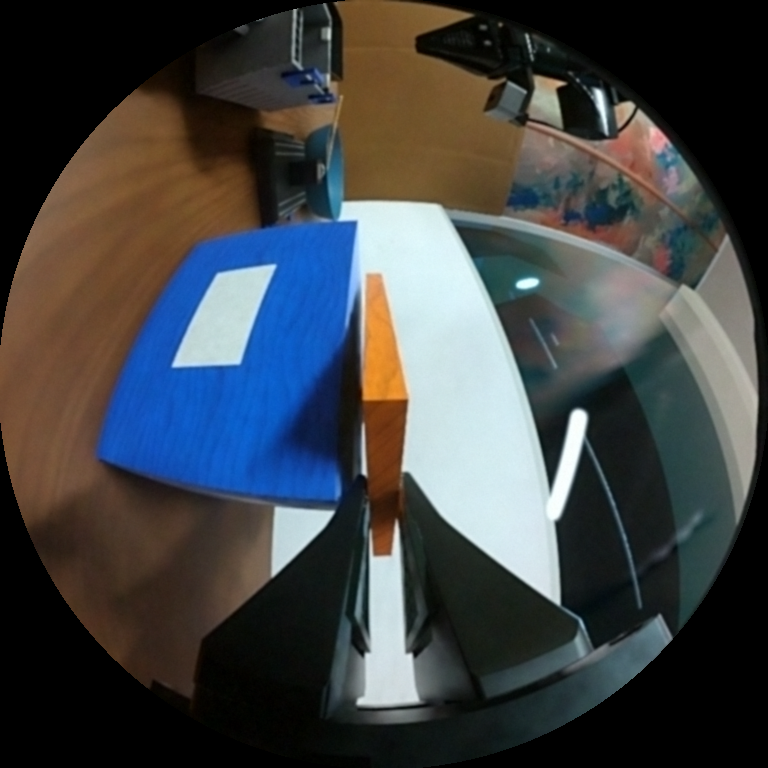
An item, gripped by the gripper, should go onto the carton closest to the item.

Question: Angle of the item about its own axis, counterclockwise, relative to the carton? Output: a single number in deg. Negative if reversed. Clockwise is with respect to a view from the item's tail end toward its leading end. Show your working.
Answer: Across its leading end, its midline runs from (364, 303) to (369, 464)
Matched to the carton, that would run from (364, 338) to (369, 434)
So it's rolled about 25° clockwise
Answer: -25
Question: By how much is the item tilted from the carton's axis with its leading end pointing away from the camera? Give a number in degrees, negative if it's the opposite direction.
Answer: -1
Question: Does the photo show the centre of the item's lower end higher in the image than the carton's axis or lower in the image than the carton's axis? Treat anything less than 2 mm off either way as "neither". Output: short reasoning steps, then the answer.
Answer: Leading end at (367, 402), carton at (357, 380)
Gap along the axis ≈ 6.6 mm
Pushed straight on, it lands at (354, 402)
Its miss has a component of 22.5 px down in the image
Scale that way ≈ 1.78 px/mm
Offset = 22.5 / 1.78 = 12.6 mm
Answer: lower
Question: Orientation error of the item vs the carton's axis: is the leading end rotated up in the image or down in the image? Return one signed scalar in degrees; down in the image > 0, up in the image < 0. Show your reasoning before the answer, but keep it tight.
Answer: Leading end at (367, 402)
10 mm back along its center line: (386, 402)
If it were straight, that would be at (386, 402)
The difference has a component of 0.3 px up in the image
At about 1.92 px/mm, that's 0.3 / 1.92 = 0.2 mm
Its tail end leans asin(0.2 / 10) = 1° that way, so its leading end points down in the image
Answer: +1
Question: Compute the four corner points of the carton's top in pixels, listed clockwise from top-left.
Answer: (358, 219), (364, 345), (362, 512), (335, 502)
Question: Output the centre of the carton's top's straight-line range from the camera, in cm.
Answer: 16.1 cm
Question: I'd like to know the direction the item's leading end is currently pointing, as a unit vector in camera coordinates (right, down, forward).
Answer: [-1.00, 0.02, -0.05]
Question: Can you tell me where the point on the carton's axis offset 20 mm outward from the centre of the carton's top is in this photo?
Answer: (390, 380)
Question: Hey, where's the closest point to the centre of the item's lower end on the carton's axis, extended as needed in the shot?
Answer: (368, 380)
